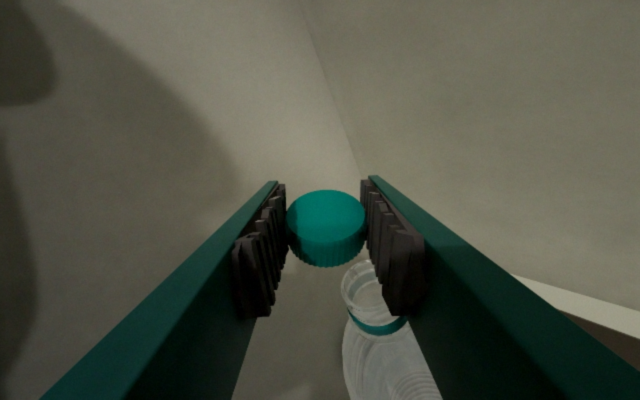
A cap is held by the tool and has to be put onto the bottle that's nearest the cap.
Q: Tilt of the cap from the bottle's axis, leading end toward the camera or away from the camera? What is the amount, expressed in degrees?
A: Away, 18°

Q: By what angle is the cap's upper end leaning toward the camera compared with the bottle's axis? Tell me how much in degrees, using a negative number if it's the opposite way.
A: 18

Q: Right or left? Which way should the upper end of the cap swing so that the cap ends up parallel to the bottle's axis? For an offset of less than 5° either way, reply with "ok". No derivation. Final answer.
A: Left

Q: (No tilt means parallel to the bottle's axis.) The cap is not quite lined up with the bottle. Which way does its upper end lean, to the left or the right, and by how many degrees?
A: To the right, 17°

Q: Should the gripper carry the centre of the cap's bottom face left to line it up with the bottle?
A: No

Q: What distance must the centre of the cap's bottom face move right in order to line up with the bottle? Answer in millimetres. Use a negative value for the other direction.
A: 7.8

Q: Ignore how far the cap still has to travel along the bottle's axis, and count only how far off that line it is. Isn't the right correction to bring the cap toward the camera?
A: Yes

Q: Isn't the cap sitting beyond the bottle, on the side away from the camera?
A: Yes

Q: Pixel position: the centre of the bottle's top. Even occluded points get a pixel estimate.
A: [368, 280]

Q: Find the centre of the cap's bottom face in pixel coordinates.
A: [326, 233]

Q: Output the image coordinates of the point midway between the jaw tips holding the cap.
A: [324, 205]

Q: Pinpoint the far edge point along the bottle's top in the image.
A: [357, 261]

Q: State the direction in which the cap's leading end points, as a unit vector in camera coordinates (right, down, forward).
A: [0.06, 0.79, 0.61]

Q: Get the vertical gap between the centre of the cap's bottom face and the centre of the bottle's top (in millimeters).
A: 30.4 mm

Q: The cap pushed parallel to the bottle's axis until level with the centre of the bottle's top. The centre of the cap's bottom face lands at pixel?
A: [351, 282]

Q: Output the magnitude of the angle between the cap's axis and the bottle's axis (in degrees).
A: 25°
